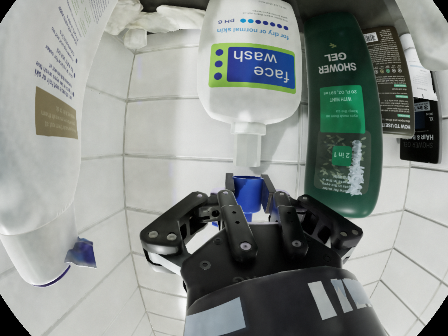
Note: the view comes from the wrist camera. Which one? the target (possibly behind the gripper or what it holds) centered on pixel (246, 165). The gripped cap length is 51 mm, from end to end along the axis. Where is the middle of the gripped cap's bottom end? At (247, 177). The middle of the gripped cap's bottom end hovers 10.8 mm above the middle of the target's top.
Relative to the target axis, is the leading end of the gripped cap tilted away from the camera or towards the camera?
Away
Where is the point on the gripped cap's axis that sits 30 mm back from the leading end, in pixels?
(245, 208)
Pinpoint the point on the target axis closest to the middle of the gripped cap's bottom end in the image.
(245, 177)
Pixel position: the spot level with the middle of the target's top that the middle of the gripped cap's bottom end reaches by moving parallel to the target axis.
(248, 165)
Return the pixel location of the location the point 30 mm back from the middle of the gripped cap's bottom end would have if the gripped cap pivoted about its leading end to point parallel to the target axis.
(245, 207)
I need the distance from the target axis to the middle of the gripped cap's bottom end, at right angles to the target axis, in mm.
1.7 mm
